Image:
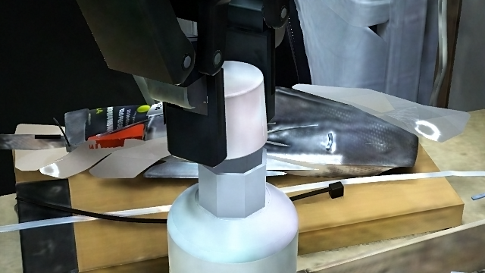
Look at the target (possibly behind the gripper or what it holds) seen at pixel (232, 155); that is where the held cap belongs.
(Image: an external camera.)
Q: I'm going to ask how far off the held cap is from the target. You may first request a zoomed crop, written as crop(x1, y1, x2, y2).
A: crop(150, 50, 300, 200)
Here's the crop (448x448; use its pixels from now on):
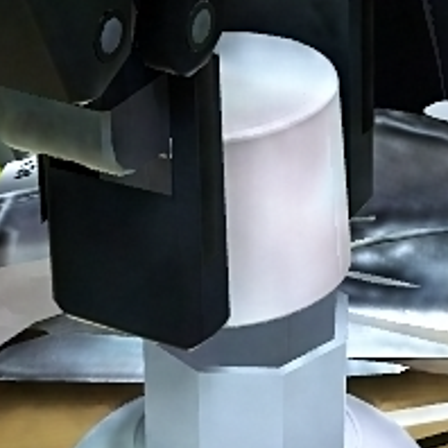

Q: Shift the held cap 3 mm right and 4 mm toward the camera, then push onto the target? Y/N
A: No. Swing the held cap's top 4 degrees right and 6 degrees toward the camera, pivoting on its lower end. Then make that move, and slide it straight on.

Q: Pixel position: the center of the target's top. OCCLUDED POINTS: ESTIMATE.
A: [246, 315]

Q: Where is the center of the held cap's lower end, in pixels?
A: [223, 267]

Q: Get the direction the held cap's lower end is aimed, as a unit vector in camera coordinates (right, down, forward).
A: [0.08, 0.89, 0.46]

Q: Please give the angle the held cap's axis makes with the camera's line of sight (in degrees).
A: 63 degrees

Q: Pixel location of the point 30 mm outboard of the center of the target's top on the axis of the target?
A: [245, 108]

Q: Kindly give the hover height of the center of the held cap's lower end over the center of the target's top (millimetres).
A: 4 mm

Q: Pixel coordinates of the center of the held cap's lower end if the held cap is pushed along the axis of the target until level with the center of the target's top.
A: [223, 297]

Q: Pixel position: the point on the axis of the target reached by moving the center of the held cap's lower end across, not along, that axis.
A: [246, 286]
